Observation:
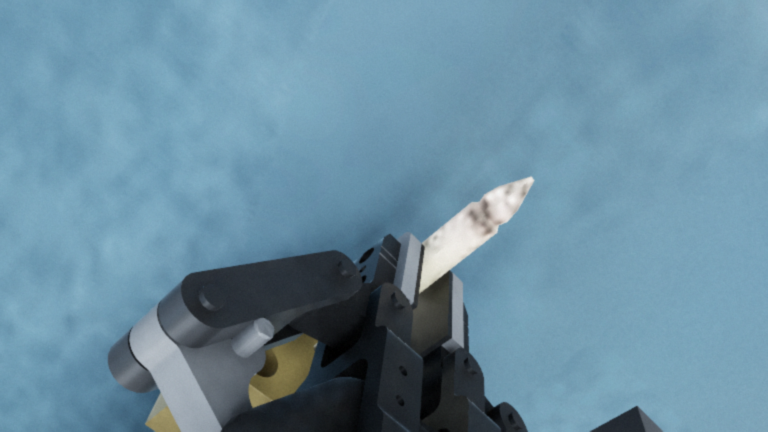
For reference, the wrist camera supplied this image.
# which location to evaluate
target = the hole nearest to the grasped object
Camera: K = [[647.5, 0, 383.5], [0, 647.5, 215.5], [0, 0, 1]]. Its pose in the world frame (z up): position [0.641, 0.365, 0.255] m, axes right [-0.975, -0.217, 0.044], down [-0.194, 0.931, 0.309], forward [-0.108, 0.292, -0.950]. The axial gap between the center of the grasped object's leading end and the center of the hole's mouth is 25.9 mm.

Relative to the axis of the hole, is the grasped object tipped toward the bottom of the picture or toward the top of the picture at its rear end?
up
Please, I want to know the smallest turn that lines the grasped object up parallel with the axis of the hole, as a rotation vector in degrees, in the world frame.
[-9, 6, 2]
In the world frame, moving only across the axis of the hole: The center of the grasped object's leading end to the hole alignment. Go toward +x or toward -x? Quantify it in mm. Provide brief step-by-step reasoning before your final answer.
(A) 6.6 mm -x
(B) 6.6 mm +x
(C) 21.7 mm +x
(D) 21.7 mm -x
Move toward the bottom of the picture ≈ -9.1 mm, along [-0.72, 0.59, 0.36]
Move further from the camera ≈ -0.1 mm, along [-0.50, -0.09, -0.86]
x: -9.1 × -0.72 + -0.1 × -0.5 = 6.6 mm
=> B
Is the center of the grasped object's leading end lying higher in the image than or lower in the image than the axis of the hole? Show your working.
Leading end at (318, 350), hole at (263, 360)
Gap along the axis ≈ 25.9 mm
Pushed straight in, it lands at (277, 380)
Its miss has a component of 24.1 px toward the bottom of the picture
Scale that way ≈ 2.65 px/mm
Offset = 24.1 / 2.65 = 9.1 mm
=> lower
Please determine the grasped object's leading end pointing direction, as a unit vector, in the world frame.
[0.54, 0.83, -0.17]
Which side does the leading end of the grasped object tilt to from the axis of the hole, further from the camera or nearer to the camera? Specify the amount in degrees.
11 degrees nearer
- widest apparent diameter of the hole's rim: 35 px
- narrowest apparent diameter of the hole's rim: 27 px
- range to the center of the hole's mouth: 25.6 cm
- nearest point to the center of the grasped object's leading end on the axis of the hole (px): (303, 329)
